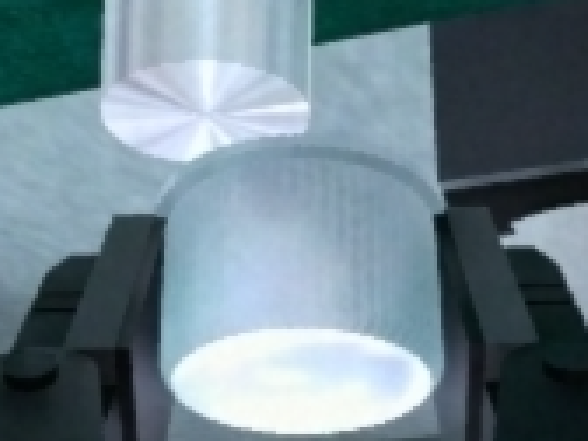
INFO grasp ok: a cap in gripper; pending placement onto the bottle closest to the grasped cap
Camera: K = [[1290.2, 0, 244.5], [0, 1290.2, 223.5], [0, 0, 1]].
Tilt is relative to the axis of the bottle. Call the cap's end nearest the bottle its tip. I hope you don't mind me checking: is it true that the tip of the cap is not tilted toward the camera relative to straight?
Yes
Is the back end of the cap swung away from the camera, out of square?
No
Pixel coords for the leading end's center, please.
[300, 215]
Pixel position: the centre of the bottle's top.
[205, 116]
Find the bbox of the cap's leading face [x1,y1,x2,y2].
[155, 133, 445, 283]
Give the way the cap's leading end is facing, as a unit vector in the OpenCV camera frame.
[0.02, -0.86, 0.51]
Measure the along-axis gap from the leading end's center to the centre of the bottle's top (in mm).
13.5
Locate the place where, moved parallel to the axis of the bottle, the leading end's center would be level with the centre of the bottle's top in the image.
[299, 116]
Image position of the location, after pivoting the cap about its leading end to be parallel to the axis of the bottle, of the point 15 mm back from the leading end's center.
[301, 334]
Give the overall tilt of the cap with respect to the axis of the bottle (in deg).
6.9
